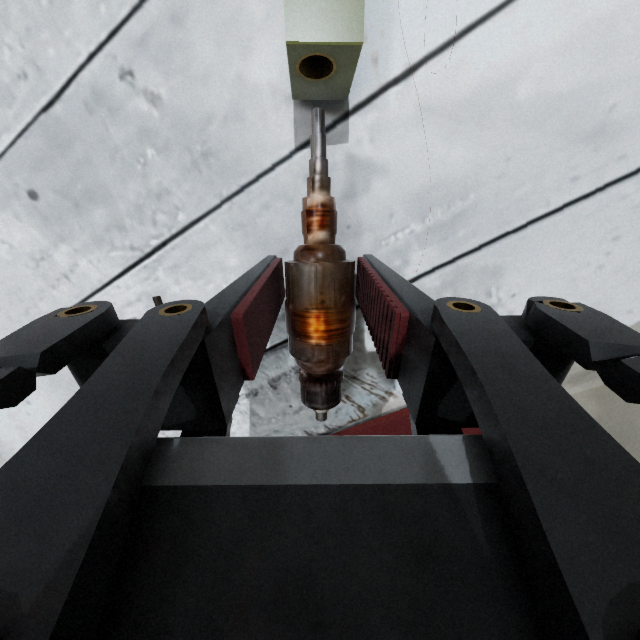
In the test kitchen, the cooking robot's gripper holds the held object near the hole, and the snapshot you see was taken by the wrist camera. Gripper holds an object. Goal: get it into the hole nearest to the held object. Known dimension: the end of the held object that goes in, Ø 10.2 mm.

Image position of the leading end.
(318, 110)
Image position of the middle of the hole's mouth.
(316, 67)
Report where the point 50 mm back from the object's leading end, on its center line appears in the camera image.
(319, 240)
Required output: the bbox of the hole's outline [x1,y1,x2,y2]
[298, 55, 333, 79]
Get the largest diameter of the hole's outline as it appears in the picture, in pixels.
34 px
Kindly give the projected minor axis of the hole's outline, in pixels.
24 px
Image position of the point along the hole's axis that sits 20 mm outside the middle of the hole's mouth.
(317, 126)
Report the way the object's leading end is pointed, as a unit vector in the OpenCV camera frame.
[-0.01, -0.96, -0.30]
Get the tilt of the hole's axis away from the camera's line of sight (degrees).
62°
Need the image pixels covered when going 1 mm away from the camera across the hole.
1.7
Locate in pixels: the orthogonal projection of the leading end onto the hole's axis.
(317, 118)
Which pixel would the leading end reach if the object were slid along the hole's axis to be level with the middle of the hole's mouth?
(317, 55)
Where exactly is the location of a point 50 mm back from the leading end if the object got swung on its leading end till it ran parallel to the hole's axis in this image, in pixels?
(320, 240)
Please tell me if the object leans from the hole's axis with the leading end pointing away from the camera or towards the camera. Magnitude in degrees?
away, 1°
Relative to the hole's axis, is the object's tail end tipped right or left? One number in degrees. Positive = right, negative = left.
0
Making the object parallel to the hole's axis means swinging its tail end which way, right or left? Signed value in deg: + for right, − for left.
0
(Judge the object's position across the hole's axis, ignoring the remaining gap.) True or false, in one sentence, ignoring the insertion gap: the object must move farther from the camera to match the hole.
True, it must move farther from the camera.
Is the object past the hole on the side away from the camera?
No
